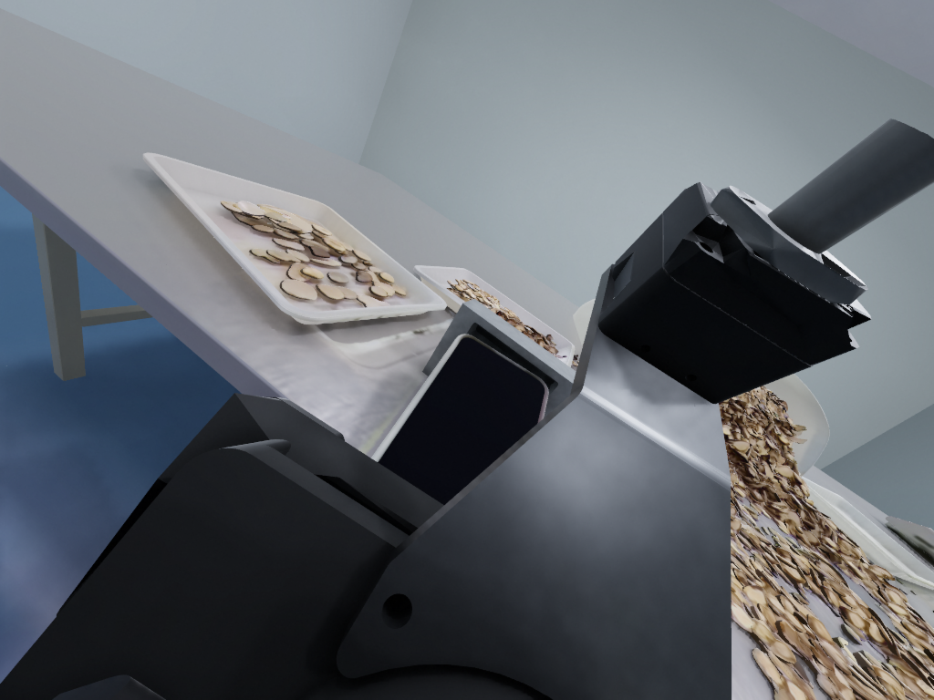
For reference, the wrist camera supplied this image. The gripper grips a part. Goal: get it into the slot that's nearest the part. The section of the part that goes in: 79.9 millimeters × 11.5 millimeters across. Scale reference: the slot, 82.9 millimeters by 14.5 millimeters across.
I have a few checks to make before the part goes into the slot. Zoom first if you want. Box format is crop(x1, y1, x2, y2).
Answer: crop(390, 230, 670, 510)
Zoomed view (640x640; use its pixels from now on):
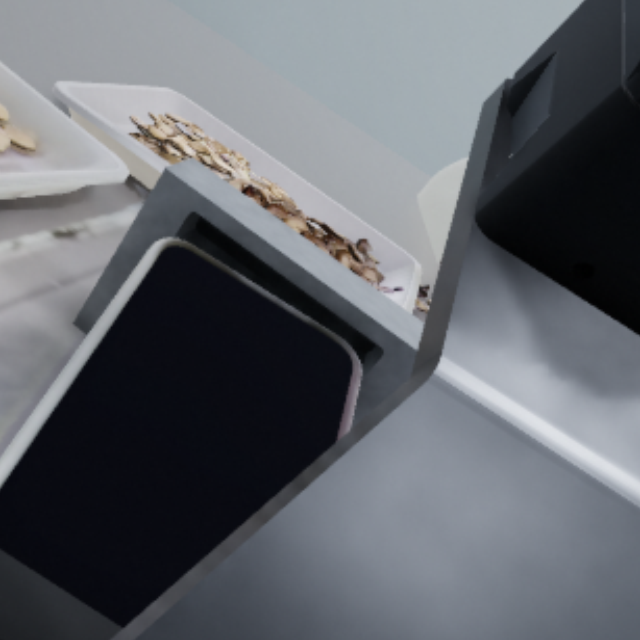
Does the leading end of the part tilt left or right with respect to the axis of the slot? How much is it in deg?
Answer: Right, 1°
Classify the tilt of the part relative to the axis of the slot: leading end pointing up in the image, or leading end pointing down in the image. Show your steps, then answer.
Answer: Leading end at (259, 298)
50 mm back along its center line: (213, 403)
If it were straight, that would be at (214, 353)
The difference has a component of 54.9 px down in the image
At about 3.3 px/mm, that's 54.9 / 3.3 = 16.6 mm
Its rear end leans asin(16.6 / 50) = 19° that way, so its leading end points up in the image
Answer: Up
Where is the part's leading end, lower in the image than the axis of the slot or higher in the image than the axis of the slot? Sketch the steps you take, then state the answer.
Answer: Leading end at (259, 298), slot at (275, 294)
Gap along the axis ≈ 10.8 mm
Pushed straight in, it lands at (267, 289)
Its miss has a component of 4.1 px up in the image
Scale that way ≈ 2.7 px/mm
Offset = 4.1 / 2.7 = 1.5 mm
Answer: Higher
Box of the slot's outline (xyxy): [171, 209, 386, 381]
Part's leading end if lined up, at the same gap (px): (267, 303)
